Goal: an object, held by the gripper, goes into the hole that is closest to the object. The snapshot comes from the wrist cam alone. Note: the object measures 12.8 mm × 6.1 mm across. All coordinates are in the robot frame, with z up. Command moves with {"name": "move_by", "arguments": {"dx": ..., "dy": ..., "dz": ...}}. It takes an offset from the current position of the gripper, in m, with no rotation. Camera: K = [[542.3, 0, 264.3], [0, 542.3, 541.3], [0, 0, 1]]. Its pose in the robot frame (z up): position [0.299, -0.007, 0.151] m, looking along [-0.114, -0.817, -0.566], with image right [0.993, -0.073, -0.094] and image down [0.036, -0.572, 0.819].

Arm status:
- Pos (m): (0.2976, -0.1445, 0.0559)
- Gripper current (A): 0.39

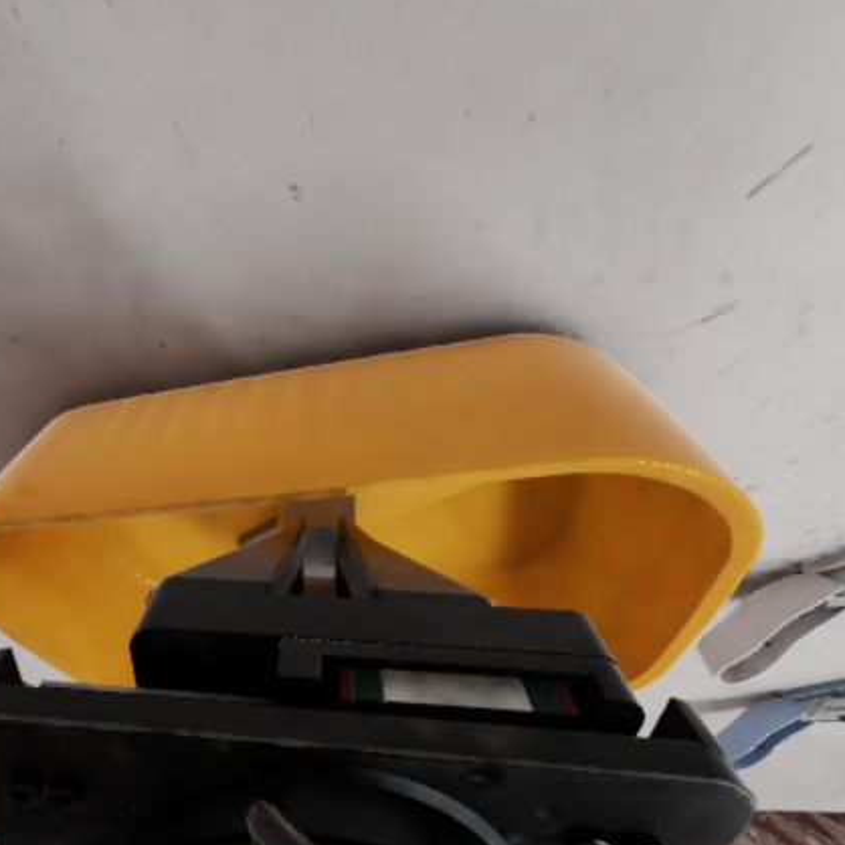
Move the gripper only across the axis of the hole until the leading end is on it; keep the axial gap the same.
{"name": "move_by", "arguments": {"dx": -0.0023, "dy": 0.0000, "dz": -0.0028}}
